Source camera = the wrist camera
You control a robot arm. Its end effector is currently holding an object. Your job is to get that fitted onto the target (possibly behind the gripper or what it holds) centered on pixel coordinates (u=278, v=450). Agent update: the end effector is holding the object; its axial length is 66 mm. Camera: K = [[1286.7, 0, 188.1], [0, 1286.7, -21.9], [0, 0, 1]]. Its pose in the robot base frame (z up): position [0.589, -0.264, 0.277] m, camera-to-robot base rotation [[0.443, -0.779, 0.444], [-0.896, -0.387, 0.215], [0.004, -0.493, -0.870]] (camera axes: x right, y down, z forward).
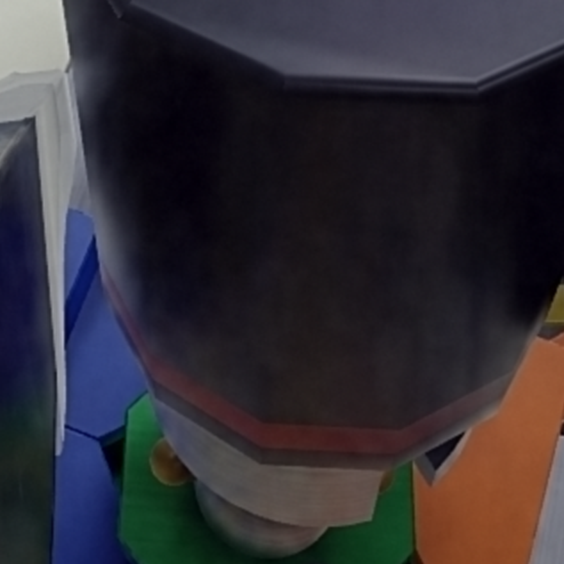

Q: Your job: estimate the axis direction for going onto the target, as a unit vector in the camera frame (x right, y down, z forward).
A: [0.00, 0.49, 0.87]

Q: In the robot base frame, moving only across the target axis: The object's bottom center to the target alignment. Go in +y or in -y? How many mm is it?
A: -y, 1 mm

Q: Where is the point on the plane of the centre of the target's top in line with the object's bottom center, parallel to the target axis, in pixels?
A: (305, 373)

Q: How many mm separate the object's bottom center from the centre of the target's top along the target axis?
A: Hard to tell when looking along the axis: roughly 5 to 18 mm. A look from the side would settle it.

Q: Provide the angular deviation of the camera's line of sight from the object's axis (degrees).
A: 26°

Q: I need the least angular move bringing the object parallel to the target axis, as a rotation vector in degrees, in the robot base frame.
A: [7, -11, 0]

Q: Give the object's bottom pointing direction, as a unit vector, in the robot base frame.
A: [-0.18, -0.12, -0.98]

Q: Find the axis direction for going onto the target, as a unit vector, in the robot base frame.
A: [0.00, 0.00, -1.00]

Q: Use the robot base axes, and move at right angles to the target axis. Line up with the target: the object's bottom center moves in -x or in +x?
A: -x

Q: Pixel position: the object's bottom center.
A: (311, 356)

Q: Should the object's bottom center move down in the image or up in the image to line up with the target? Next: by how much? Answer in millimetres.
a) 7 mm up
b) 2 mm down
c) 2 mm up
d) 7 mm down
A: d

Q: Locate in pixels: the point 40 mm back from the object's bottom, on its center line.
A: (341, 86)

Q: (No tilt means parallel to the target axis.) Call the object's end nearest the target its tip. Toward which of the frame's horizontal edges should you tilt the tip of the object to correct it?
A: Toward the top edge

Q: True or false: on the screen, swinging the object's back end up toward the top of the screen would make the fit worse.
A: True

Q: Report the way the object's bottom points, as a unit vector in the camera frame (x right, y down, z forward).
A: [0.02, 0.67, 0.74]

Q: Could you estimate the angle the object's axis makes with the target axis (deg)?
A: 13°
